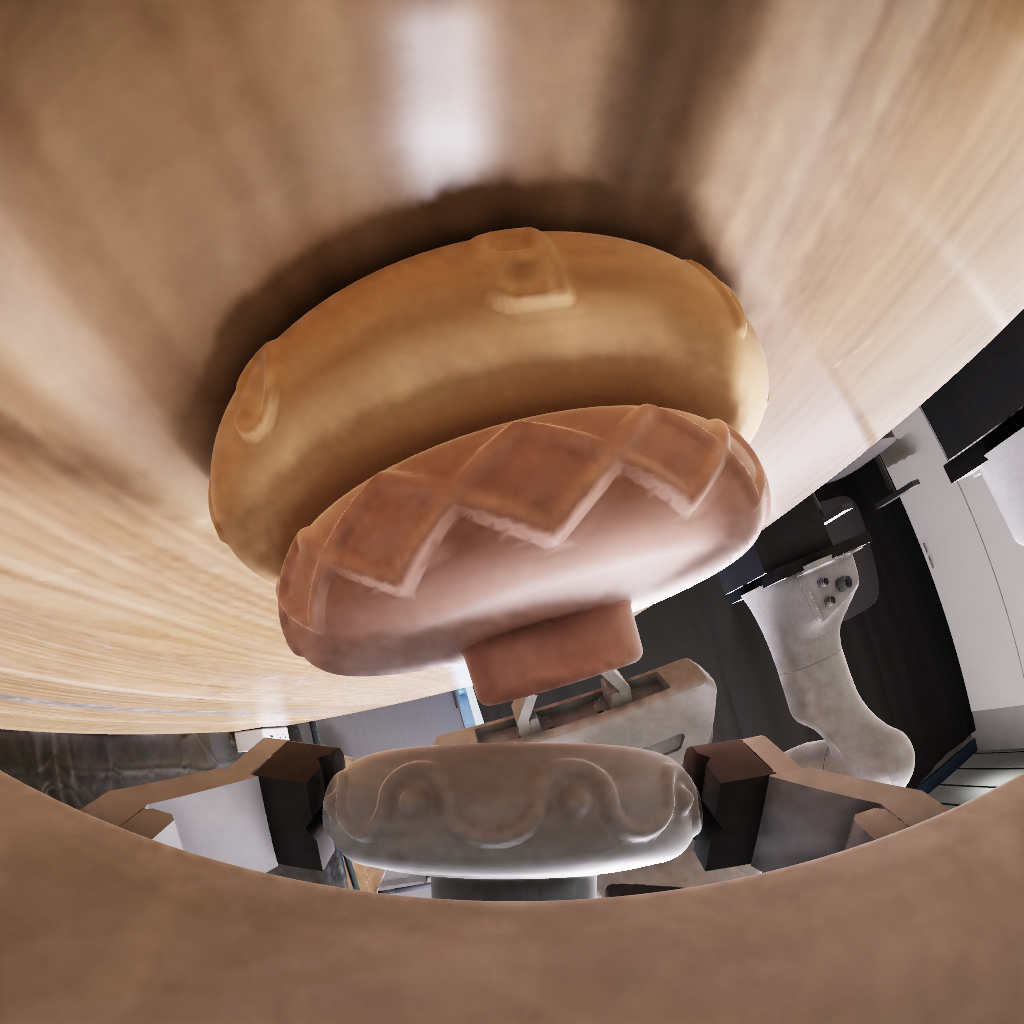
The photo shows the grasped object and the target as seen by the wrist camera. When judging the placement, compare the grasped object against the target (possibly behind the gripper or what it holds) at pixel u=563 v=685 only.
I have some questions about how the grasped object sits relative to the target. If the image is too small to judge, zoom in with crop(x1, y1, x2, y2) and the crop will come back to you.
crop(280, 540, 760, 1020)
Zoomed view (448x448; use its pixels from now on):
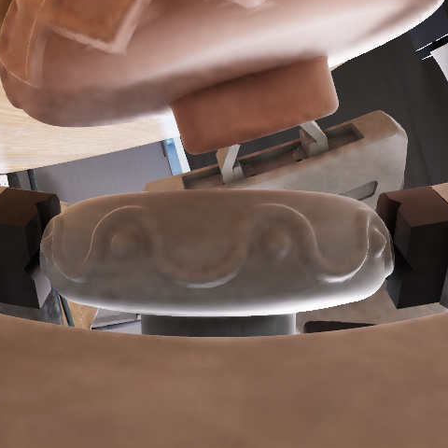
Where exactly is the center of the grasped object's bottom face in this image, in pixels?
[217, 219]
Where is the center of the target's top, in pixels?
[264, 135]
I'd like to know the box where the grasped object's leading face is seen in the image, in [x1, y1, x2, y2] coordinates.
[64, 183, 368, 238]
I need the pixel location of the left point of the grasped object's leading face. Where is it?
[75, 216]
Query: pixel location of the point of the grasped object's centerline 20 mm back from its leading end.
[218, 324]
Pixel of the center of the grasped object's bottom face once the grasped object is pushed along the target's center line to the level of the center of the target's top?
[198, 153]
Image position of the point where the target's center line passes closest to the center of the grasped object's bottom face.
[287, 210]
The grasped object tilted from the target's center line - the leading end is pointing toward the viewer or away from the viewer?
Away
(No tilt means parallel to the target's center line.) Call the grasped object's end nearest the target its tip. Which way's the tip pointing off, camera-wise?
Away from the camera.
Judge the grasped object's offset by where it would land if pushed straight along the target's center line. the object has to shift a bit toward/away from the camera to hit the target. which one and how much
toward, 11.7 mm
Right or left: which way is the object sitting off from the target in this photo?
left
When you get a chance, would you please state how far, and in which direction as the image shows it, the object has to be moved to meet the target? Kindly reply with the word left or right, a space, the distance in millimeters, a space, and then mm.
right 11.9 mm
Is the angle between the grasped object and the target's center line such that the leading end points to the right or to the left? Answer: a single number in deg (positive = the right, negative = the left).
13.8
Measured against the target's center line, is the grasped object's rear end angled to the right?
No
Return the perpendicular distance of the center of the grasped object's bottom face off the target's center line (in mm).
16.6 mm
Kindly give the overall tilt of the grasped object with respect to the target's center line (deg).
24.3°
